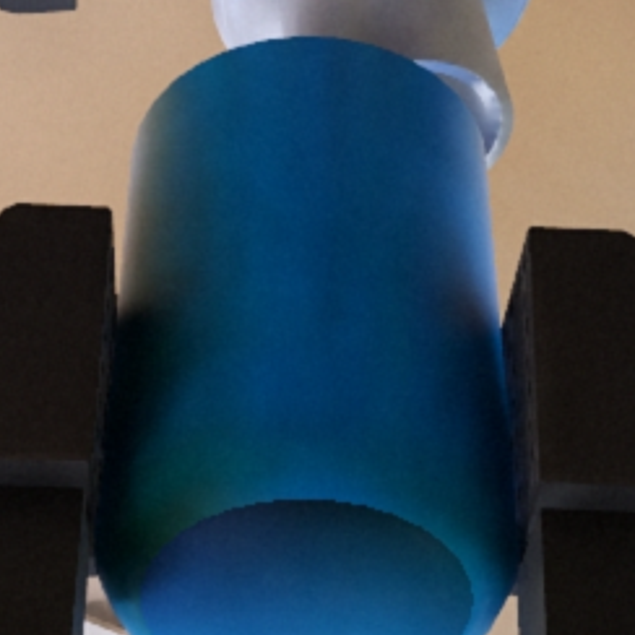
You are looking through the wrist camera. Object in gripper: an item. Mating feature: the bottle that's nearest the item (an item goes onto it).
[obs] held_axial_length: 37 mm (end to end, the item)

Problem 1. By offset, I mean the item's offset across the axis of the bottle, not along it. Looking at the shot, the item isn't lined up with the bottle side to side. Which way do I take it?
Right
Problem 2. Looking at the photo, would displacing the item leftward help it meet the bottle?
No
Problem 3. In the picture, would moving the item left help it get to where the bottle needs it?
No
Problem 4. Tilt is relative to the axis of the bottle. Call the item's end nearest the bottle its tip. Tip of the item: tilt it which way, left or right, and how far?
7° to the left
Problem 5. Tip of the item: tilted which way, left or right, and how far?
7° to the right
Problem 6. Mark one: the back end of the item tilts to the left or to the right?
left
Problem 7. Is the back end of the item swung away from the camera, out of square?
No
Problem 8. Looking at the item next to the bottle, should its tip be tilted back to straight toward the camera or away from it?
Its tip should be tilted back toward the camera.
